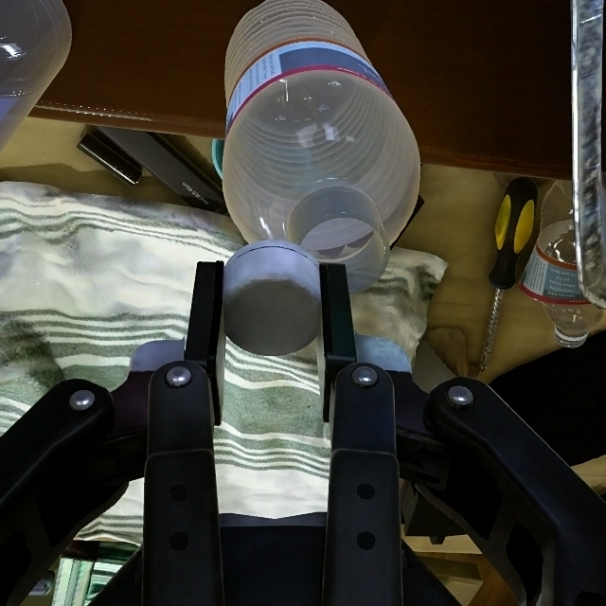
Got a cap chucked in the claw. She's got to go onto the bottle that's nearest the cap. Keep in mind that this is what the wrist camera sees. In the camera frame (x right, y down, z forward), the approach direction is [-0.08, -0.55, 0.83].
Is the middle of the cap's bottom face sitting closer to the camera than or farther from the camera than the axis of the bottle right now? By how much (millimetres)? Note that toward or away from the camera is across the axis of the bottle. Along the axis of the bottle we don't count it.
2 mm farther
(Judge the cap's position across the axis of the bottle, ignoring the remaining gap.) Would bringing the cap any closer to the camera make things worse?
No
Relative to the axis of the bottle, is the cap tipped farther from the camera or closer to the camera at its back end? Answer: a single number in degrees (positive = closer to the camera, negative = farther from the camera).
-2
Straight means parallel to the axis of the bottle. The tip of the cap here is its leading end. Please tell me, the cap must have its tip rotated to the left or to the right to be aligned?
To the left.
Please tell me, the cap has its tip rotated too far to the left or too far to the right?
Too far to the right.
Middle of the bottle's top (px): [341, 257]
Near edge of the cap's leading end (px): [263, 238]
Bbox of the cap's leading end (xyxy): [221, 238, 323, 322]
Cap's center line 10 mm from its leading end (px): [272, 305]
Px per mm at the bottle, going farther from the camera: 3.3
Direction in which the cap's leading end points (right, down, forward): [-0.02, -0.58, 0.81]
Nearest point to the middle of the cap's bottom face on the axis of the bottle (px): [342, 263]
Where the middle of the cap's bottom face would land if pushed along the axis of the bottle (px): [272, 275]
